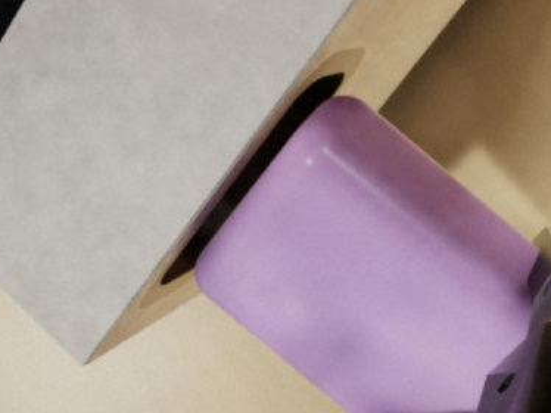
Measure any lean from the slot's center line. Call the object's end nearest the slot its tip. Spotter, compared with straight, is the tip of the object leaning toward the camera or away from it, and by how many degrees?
Toward the camera, 9.6°
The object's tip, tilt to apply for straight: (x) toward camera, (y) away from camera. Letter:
y
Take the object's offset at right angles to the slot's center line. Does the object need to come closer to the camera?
No.
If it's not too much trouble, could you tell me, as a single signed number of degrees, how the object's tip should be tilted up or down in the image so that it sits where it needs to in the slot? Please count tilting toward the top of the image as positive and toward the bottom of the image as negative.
+2.5°
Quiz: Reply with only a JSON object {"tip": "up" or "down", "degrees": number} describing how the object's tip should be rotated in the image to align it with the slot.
{"tip": "up", "degrees": 2.5}
